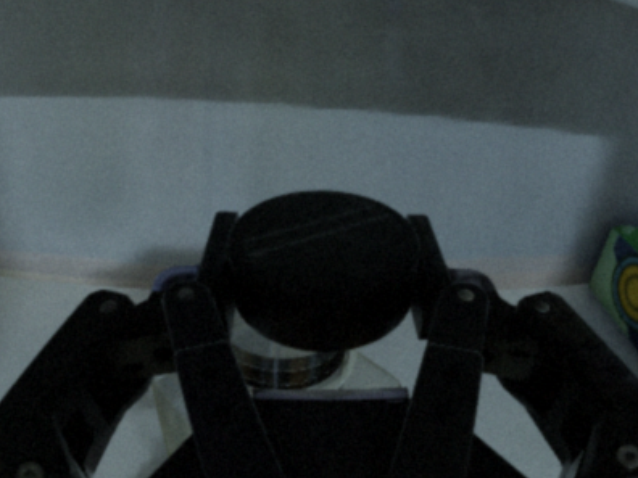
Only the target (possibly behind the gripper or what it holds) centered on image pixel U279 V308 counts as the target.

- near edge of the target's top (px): (271, 361)
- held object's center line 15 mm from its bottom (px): (323, 247)
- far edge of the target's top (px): (286, 266)
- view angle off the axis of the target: 50°
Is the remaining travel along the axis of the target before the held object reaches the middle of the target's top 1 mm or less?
no
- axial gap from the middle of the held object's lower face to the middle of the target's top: 14.5 mm
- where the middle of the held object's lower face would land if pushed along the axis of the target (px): (318, 322)
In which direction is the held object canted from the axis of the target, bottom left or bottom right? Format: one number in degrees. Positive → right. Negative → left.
5
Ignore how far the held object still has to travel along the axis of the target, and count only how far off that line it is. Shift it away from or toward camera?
Away
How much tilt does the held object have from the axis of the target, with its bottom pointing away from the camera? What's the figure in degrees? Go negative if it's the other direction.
3
